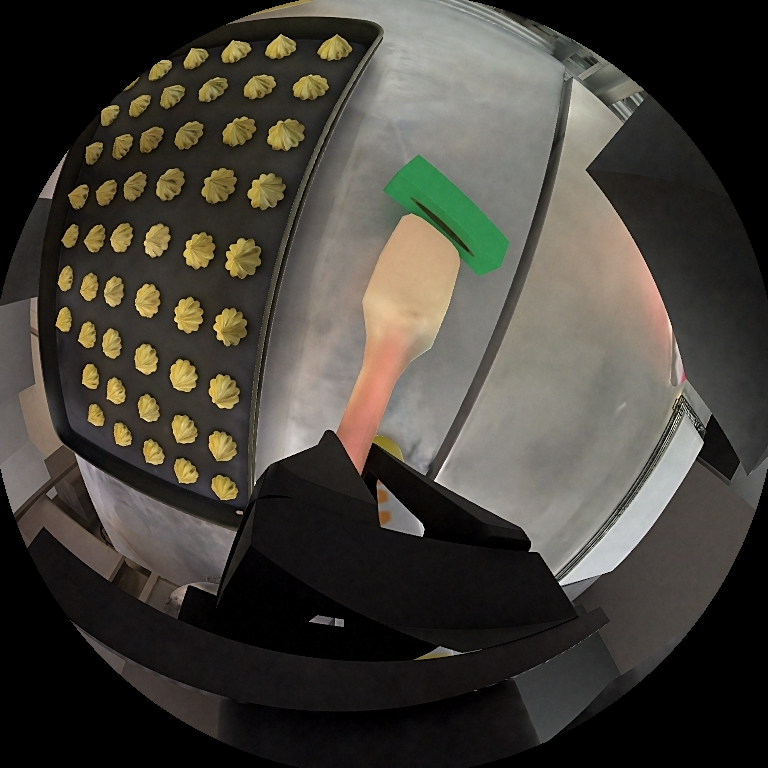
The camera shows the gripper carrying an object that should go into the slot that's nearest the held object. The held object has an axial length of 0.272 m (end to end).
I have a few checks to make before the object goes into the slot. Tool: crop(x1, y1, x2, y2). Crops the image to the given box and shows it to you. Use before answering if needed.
crop(180, 130, 510, 460)
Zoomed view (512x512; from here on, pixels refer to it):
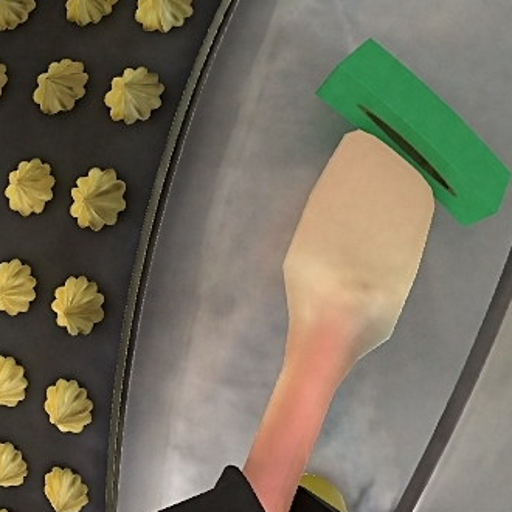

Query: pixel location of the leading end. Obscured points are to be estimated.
[398, 155]

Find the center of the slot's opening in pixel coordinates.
[409, 150]

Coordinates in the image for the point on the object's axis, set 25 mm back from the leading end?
[385, 188]

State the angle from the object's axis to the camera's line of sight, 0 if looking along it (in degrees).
36

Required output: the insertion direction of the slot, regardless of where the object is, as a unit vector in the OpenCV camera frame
[0.47, -0.85, 0.24]

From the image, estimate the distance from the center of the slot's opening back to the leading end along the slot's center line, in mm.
3.9

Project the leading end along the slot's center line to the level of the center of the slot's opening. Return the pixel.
[401, 151]

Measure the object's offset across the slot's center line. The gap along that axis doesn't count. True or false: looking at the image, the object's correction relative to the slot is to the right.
True

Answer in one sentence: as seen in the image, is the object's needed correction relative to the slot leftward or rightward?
Its needed correction is rightward.

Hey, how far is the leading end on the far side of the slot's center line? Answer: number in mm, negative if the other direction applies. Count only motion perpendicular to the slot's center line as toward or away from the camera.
3.0

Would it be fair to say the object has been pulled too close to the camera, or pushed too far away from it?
pushed

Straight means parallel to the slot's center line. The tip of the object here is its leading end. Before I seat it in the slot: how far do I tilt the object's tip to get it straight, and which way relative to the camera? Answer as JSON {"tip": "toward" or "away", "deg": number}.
{"tip": "toward", "deg": 7}

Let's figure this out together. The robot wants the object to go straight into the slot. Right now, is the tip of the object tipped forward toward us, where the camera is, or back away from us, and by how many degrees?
Back away from us, 7 degrees.

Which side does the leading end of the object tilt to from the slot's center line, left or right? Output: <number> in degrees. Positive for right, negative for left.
-7

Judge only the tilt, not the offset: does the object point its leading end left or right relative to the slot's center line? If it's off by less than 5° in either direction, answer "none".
left

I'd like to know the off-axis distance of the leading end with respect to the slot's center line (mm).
4.0
